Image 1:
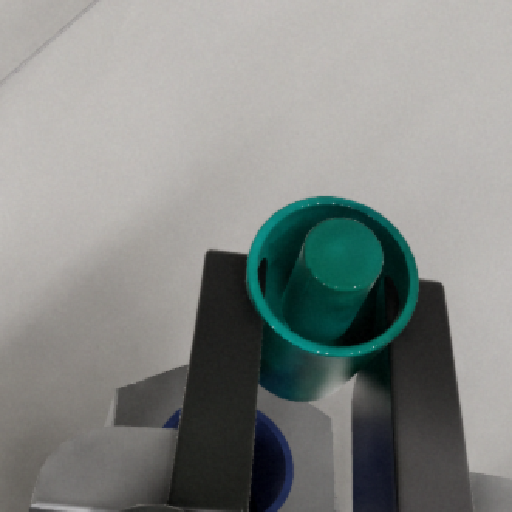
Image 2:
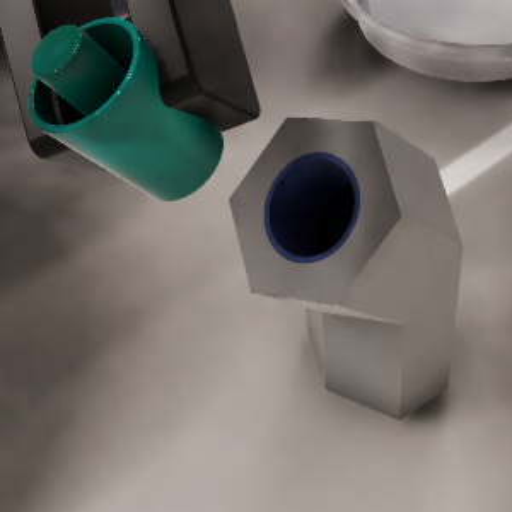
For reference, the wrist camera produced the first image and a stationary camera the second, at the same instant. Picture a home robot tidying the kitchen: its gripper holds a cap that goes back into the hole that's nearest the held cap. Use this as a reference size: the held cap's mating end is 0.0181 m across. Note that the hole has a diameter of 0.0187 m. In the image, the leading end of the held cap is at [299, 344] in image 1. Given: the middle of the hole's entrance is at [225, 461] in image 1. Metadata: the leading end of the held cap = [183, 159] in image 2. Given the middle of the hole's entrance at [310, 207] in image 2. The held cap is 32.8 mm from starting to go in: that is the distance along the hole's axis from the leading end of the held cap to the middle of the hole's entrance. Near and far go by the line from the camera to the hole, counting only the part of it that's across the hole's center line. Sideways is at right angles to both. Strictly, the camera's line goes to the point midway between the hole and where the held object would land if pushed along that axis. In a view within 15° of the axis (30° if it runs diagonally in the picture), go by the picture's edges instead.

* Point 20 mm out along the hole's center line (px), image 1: [259, 392]
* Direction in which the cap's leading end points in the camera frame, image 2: [0.40, 0.43, 0.81]
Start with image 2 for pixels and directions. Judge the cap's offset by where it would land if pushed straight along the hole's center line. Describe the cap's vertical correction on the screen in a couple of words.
Move it up
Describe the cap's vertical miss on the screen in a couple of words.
Too far down
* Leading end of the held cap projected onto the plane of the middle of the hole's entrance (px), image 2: [302, 210]
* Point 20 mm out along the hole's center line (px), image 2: [244, 178]
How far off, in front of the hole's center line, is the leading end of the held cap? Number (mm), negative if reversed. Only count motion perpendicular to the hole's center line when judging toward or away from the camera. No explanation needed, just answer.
-1.6
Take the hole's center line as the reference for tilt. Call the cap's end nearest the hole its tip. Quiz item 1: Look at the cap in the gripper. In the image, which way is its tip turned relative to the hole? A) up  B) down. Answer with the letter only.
B
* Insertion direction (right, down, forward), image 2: [0.44, 0.18, 0.88]
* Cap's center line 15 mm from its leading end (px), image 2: [119, 105]
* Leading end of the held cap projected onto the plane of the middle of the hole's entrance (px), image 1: [237, 464]
